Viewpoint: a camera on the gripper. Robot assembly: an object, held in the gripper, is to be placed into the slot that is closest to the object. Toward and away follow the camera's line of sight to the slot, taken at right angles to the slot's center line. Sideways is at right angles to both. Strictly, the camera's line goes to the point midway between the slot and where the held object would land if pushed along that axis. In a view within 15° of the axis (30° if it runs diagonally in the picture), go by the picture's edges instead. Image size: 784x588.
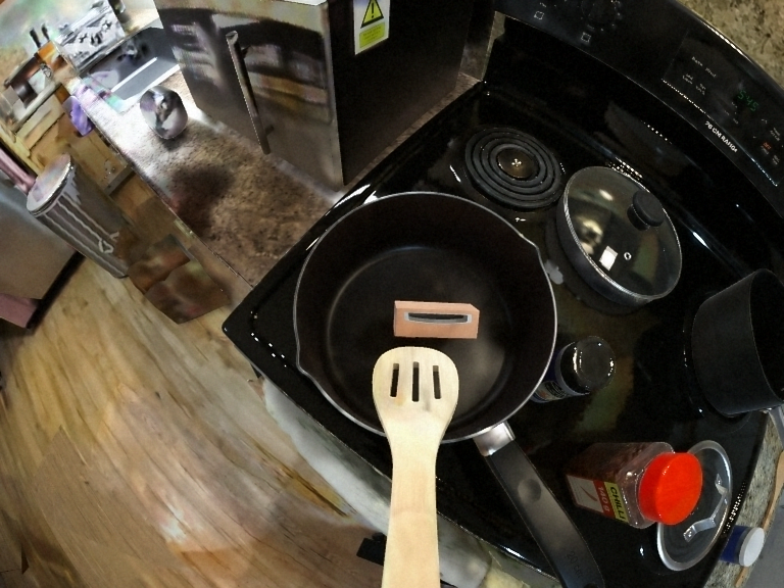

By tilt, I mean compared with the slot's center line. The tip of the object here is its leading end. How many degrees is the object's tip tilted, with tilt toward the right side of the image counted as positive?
10°
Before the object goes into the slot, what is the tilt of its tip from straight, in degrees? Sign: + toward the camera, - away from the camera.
+8°
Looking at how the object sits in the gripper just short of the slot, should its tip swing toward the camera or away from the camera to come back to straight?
Its tip should swing 8° away from the camera.
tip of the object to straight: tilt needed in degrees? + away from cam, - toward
+8°
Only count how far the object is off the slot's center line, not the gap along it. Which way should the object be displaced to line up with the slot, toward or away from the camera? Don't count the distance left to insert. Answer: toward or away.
toward
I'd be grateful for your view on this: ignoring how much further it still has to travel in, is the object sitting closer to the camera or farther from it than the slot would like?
farther
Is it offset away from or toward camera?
Away
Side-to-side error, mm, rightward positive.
-26 mm
